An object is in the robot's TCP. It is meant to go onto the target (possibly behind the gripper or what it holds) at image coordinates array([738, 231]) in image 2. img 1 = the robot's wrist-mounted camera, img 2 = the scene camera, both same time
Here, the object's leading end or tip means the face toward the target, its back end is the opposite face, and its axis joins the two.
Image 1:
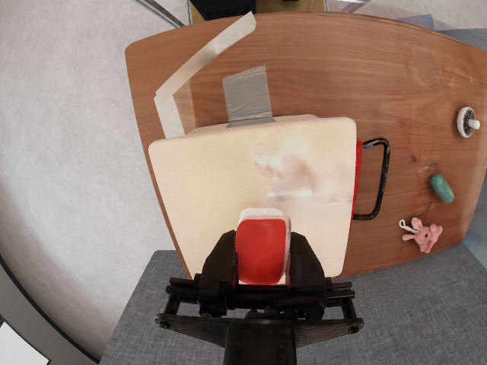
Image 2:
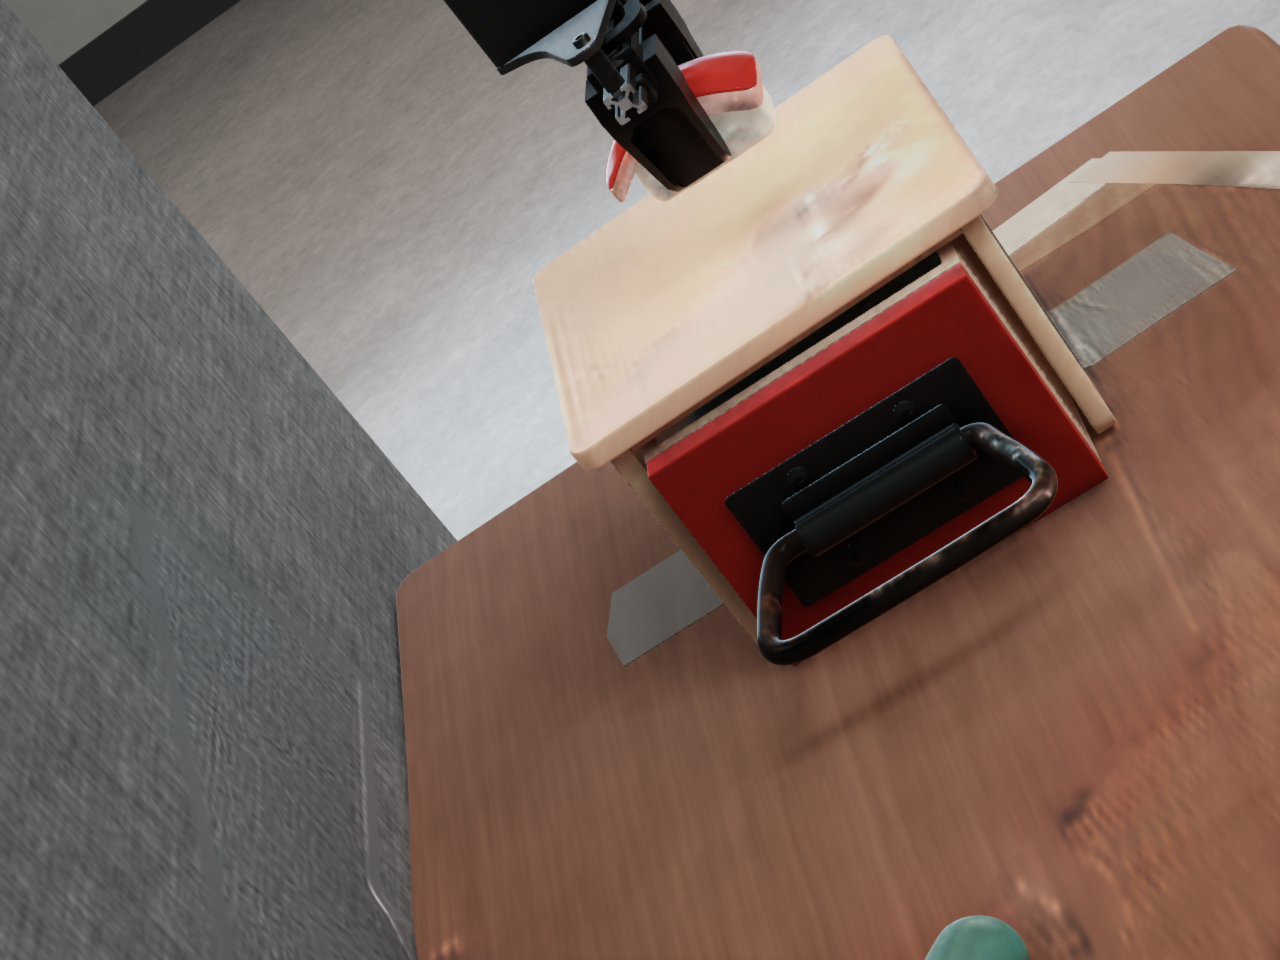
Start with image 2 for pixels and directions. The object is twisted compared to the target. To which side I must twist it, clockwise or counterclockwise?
Counterclockwise

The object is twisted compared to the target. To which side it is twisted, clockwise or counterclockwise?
Clockwise

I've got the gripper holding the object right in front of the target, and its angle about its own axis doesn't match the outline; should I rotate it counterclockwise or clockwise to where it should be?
Rotate it 7° counterclockwise.

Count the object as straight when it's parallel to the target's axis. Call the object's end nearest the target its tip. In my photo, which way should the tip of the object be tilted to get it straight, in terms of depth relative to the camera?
Away from the camera

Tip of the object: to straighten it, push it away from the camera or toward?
Away

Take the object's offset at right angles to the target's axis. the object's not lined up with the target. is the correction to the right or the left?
to the left

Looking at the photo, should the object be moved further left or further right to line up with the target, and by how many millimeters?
Further left, 9.0 mm
